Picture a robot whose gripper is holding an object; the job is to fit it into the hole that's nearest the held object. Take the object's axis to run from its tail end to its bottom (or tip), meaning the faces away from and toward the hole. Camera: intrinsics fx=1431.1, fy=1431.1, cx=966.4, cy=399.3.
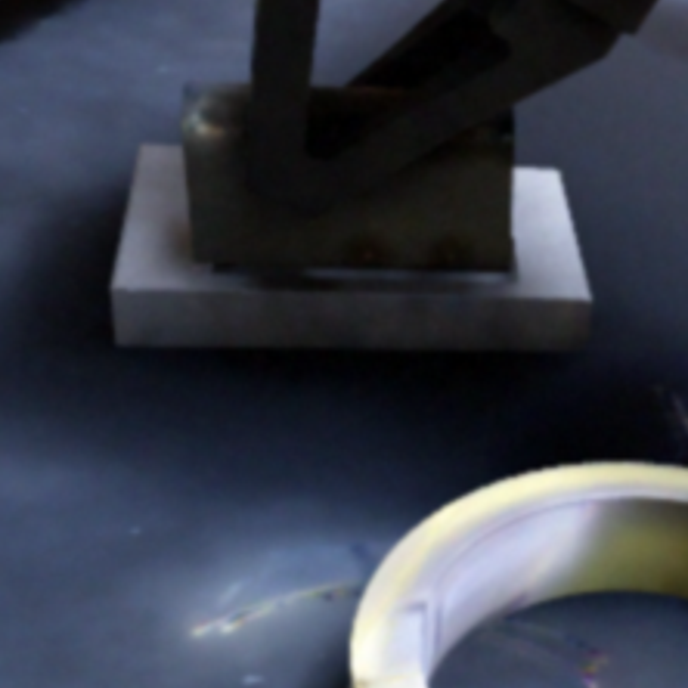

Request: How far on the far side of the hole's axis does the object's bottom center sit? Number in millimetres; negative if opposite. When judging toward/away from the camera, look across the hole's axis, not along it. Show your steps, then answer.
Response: Bottom at [359, 244], hole at [367, 253]
Gap along the axis ≈ 3.2 mm
Pushed straight in, it lands at [358, 257]
Its miss has a component of 3.9 px toward the camera
Scale that way ≈ 2.3 px/mm
Offset = 3.9 / 2.3 = 1.7 mm
So: -1.7
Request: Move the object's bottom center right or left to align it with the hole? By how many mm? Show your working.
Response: Bottom at [359, 244], hole at [367, 253]
Gap along the axis ≈ 3.2 mm
Pushed straight in, it lands at [358, 257]
Its miss has a component of 8.3 px left
Scale that way ≈ 4.87 px/mm
Offset = 8.3 / 4.87 = 1.7 mm
So: right, 1.7 mm
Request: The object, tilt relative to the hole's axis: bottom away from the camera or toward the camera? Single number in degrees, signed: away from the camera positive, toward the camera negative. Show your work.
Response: Bottom at [359, 244]
30 mm back along its center line: [355, 116]
If it were straight, that would be at [361, 120]
The difference has a component of 3.9 px away from the camera
At about 2.11 px/mm, that's 3.9 / 2.11 = 1.8 mm
Its tail end leans asin(1.8 / 30) = 3° that way, so its bottom points toward the camera
So: -3
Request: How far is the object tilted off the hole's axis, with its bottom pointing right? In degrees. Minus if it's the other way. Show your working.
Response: Bottom at [359, 244]
30 mm back along its center line: [355, 116]
If it were straight, that would be at [361, 120]
The difference has a component of 5.4 px left
At about 5.19 px/mm, that's 5.4 / 5.19 = 1.0 mm
Its tail end leans asin(1.0 / 30) = 2° that way, so its bottom points right
So: 2
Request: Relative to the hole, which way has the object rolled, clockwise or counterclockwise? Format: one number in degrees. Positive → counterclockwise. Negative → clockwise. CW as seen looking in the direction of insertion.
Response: 0
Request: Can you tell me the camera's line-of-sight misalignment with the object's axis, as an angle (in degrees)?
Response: 63°
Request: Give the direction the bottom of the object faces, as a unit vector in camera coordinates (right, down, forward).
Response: [-0.19, 0.84, 0.50]
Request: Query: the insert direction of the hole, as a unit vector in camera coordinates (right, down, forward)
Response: [-0.24, 0.81, 0.54]
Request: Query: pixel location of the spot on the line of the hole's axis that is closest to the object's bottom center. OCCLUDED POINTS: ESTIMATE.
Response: [367, 241]
